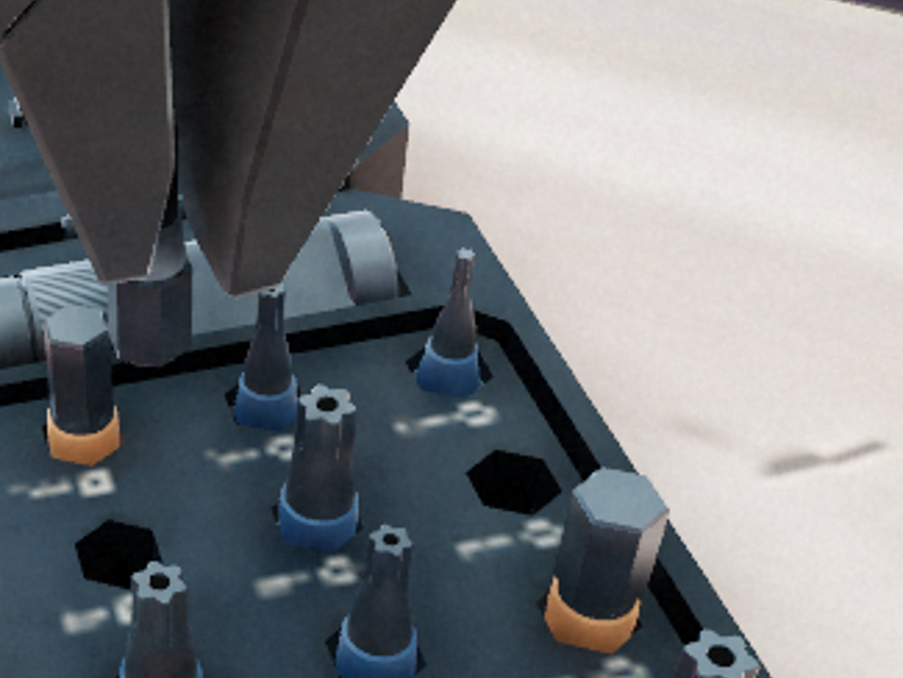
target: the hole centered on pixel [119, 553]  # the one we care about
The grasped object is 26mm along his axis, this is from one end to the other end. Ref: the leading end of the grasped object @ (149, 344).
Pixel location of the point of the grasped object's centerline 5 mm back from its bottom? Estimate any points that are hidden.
(149, 300)
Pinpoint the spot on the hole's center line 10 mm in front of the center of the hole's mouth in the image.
(115, 477)
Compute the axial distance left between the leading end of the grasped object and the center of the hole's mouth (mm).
16.0 mm
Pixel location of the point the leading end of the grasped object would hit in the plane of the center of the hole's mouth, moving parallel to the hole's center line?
(152, 470)
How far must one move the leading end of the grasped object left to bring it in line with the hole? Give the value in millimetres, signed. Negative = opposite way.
3.2
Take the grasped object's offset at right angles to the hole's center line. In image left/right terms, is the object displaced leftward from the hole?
No
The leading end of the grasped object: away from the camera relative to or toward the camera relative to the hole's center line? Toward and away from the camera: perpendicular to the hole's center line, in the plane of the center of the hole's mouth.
Away
